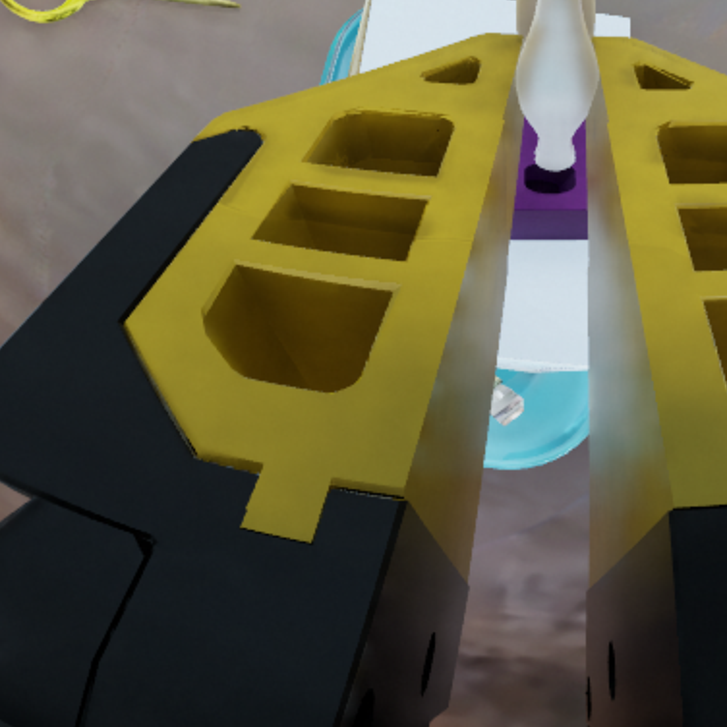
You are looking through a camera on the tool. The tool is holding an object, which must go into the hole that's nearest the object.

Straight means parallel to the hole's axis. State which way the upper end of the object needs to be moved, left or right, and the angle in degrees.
Right, 10.7 degrees
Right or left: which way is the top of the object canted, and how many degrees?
Left, 10.7 degrees
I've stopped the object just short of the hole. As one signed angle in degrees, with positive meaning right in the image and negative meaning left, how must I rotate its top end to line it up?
10.7°
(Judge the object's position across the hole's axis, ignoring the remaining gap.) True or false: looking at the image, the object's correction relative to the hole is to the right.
True
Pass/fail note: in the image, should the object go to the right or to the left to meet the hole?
To the right
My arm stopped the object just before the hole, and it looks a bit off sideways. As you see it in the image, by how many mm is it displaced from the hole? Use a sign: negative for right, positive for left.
+2 mm
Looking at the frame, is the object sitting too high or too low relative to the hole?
Too low
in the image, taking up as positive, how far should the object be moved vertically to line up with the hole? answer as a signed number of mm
+2 mm
